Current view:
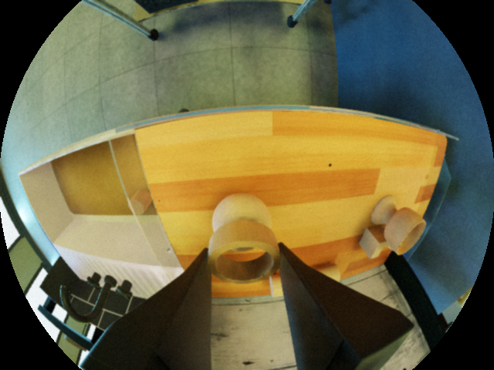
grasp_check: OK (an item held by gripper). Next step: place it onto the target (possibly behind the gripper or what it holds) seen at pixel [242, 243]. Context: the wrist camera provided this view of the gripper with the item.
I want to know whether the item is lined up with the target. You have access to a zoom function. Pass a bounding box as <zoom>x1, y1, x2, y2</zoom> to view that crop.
<zoom>190, 190, 300, 300</zoom>
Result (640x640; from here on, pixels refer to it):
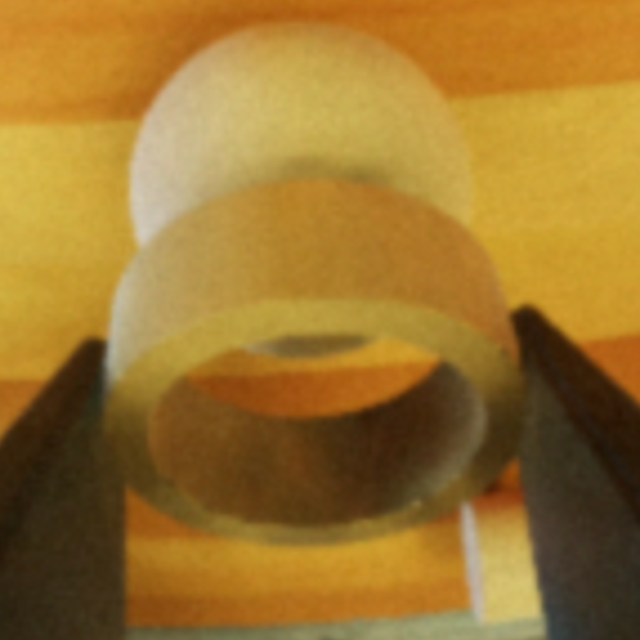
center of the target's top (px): (307, 311)
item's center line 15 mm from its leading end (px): (317, 440)
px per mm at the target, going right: 9.6
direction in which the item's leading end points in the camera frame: [-0.07, -0.46, 0.89]
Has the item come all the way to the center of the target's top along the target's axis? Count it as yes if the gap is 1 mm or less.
yes
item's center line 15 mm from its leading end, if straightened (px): (315, 439)
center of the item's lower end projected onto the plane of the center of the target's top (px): (309, 324)
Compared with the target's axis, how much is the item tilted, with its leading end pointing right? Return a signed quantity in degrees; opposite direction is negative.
-1
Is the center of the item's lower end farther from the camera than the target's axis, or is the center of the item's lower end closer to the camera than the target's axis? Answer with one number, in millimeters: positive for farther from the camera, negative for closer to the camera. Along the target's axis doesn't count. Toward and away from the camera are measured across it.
2.1
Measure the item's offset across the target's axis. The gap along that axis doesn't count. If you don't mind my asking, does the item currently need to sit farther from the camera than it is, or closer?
closer
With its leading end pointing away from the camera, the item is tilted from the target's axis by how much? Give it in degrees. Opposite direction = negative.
-1
